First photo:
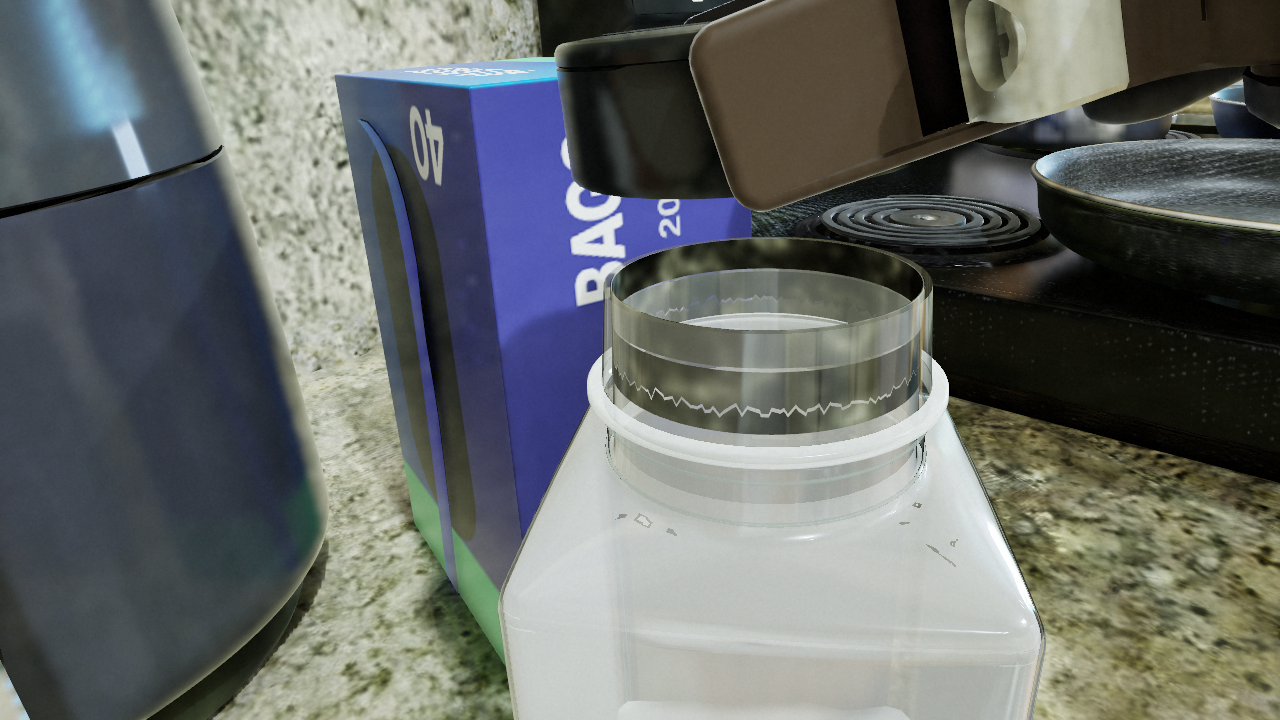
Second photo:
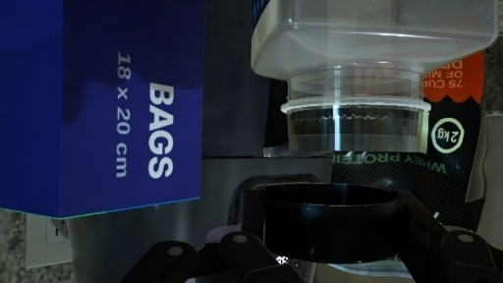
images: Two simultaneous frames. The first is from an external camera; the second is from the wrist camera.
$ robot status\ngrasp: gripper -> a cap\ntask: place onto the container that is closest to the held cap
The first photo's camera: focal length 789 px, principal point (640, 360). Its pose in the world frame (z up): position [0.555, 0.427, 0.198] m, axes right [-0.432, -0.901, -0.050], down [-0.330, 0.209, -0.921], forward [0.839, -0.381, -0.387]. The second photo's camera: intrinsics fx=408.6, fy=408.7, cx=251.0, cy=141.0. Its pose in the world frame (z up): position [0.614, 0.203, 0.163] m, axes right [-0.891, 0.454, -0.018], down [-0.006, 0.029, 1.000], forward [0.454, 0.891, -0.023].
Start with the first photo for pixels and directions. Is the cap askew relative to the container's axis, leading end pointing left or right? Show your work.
Leading end at (748, 158)
10 mm back along its center line: (744, 90)
If it were straight, that would be at (748, 89)
The difference has a component of 4.0 px left
At about 6.78 px/mm, that's 4.0 / 6.78 = 0.6 mm
Its rear end leans asin(0.6 / 10) = 3° that way, so its leading end points right
So: Right
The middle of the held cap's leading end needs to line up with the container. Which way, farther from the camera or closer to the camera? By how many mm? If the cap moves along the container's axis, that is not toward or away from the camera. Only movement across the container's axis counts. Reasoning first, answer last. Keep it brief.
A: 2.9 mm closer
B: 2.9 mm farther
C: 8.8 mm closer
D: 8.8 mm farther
The first photo: leading end at (748, 158), container at (763, 276)
The second photo: leading end at (327, 192), container at (352, 151)
Let g be the gap along the axis, d the offset away from the first photo's camera, and s the offset to the right in the first photo
s ≈ -2.4 mm
In the first photo it looks 18.1 mm out along the axis: 0.96 g + 0.29 d = 18.1
In the second photo it looks -9.1 mm across the axis (right is positive): -0.94 d + 0.35 s = -9.1
Solving: g = 16.2 mm, d = 8.8 mm
So: C
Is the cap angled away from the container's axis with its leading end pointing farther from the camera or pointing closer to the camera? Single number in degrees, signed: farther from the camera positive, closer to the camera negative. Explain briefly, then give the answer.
If it were straight, the cap would be seen about 81° from end-on
It's seen about 80° from end-on
Its rear end leans 81 - 80 = 1° closer to the camera, so its leading end points farther from the camera
So: +1
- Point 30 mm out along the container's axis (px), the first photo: (765, 65)
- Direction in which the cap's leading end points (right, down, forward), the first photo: [0.11, 0.91, 0.40]
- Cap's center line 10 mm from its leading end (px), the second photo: (327, 218)
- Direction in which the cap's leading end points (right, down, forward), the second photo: [0.01, -1.00, -0.04]
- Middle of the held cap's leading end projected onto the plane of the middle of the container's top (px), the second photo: (328, 150)
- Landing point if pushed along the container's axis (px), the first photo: (748, 260)
